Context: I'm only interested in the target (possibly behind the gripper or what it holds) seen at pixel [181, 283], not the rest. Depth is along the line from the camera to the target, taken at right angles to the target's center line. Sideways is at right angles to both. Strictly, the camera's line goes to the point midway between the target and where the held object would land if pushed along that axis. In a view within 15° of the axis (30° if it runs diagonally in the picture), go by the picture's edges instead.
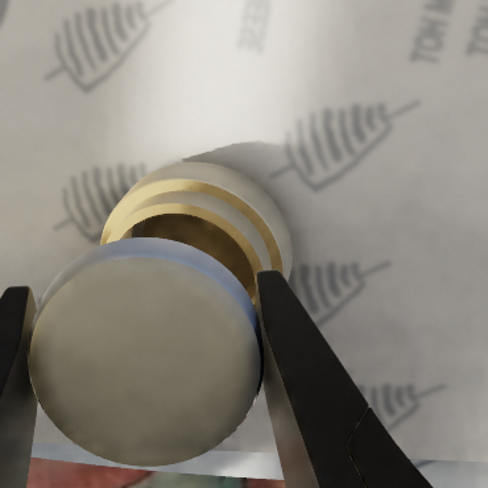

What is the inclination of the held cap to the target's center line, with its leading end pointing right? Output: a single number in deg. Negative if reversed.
-10

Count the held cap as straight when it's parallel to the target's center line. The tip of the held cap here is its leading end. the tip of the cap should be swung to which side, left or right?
right

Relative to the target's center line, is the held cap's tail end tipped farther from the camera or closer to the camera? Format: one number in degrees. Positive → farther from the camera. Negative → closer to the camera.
-10

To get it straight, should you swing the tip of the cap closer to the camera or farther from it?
closer
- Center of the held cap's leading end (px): (147, 343)
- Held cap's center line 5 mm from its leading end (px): (145, 356)
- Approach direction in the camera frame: [0.27, -0.35, 0.90]
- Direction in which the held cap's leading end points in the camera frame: [0.05, -0.29, 0.96]
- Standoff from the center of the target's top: 24.5 mm
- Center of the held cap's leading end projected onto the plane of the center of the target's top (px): (182, 281)
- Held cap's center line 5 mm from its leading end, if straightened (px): (138, 358)
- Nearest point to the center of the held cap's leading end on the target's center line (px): (145, 345)
